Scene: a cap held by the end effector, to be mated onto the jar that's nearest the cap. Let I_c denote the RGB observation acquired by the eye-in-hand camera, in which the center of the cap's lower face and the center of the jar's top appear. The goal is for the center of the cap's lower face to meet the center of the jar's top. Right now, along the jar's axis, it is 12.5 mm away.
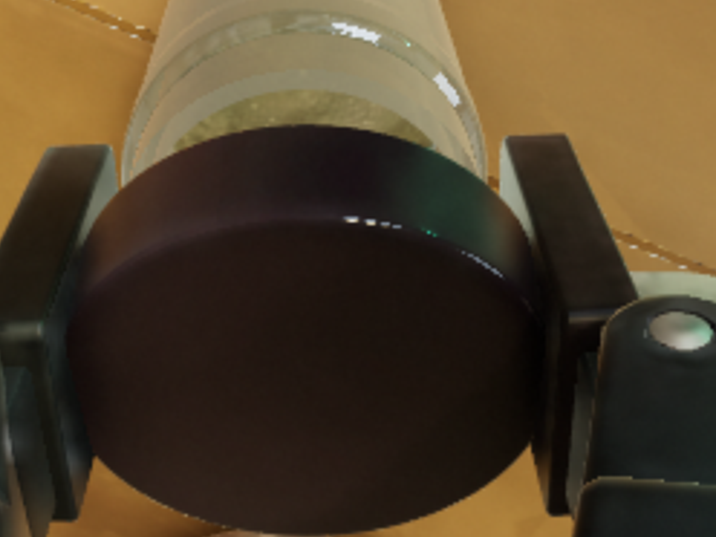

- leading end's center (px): (307, 307)
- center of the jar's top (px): (304, 240)
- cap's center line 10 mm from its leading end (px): (307, 387)
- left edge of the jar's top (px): (120, 240)
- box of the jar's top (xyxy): [122, 73, 485, 382]
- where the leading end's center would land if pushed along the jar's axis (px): (306, 239)
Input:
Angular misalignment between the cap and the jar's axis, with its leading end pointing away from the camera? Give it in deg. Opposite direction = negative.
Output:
-11
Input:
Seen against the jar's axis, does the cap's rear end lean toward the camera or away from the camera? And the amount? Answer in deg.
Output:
away, 11°
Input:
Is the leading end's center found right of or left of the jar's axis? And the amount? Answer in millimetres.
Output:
0 mm
